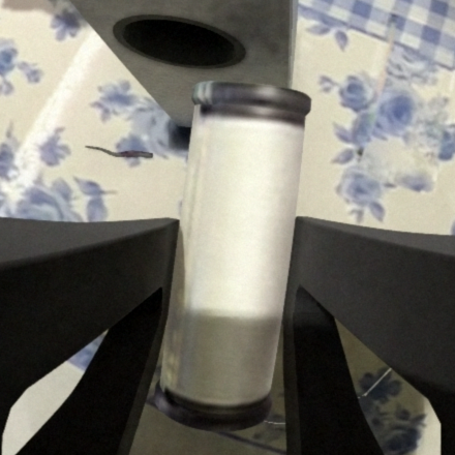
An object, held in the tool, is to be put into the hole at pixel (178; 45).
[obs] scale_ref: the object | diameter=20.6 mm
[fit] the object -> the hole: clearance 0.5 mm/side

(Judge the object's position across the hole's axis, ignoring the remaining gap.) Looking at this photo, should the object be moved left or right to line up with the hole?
It should be moved left.
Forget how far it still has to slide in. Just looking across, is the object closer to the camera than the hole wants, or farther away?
closer
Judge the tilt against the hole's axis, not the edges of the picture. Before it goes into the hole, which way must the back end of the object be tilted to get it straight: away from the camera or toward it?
The back end must be tilted 8° toward the camera.
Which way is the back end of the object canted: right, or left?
It's canted right.
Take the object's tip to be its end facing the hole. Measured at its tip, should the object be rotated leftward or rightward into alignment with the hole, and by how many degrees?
Rightward, 2°
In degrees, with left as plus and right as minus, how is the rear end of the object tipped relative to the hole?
-2°
